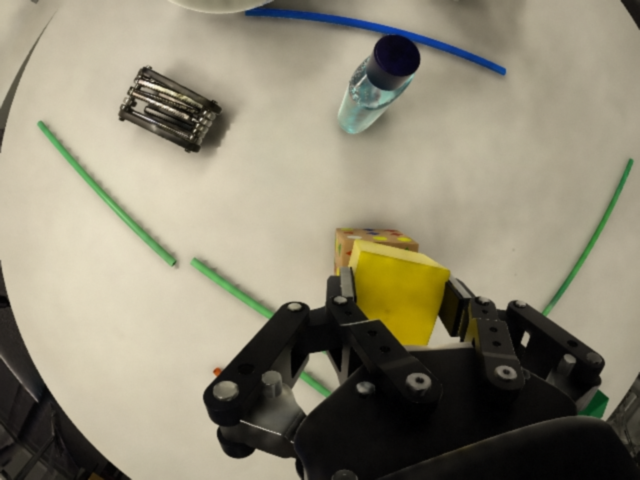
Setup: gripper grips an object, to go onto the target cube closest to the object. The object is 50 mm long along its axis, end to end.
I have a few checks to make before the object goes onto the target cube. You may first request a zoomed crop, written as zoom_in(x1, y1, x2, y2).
zoom_in(340, 220, 480, 360)
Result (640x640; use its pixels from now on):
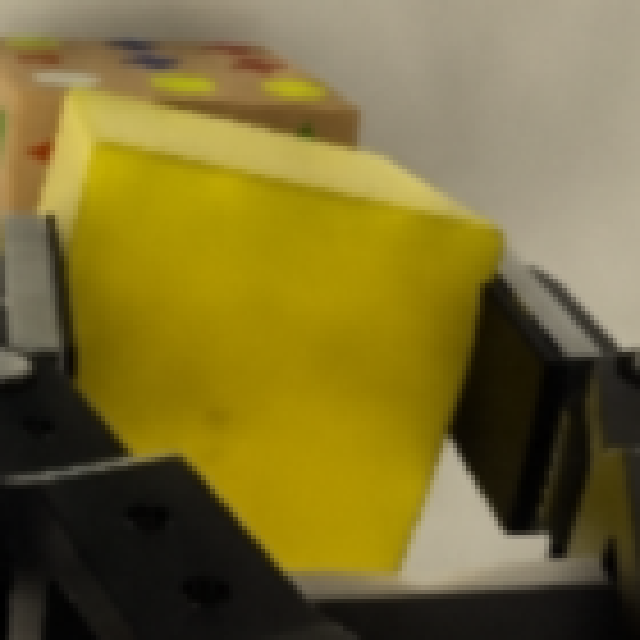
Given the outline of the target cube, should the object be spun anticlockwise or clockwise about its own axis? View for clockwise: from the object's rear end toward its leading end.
Anticlockwise
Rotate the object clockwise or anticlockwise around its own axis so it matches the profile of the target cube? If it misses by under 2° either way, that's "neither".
Anticlockwise
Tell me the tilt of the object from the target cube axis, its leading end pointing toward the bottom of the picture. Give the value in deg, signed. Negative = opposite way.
3
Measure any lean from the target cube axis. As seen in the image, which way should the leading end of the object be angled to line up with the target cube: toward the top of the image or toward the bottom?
top
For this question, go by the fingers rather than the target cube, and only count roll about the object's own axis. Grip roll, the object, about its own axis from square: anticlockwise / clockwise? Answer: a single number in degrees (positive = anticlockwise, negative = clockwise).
-11
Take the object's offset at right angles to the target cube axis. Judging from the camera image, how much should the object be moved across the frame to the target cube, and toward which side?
1.3 mm toward the left
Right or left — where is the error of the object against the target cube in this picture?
Right
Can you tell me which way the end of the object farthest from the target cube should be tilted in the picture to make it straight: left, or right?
Right
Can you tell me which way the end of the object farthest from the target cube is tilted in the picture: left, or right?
Left
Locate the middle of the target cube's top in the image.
(175, 273)
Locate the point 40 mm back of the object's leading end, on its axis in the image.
(239, 372)
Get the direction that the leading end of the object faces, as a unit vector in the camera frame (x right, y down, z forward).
[0.05, -0.14, 0.99]
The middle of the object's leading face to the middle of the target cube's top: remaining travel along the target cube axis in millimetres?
4.6 mm
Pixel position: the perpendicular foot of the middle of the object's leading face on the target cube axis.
(181, 283)
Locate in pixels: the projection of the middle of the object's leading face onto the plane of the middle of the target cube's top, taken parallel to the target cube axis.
(183, 271)
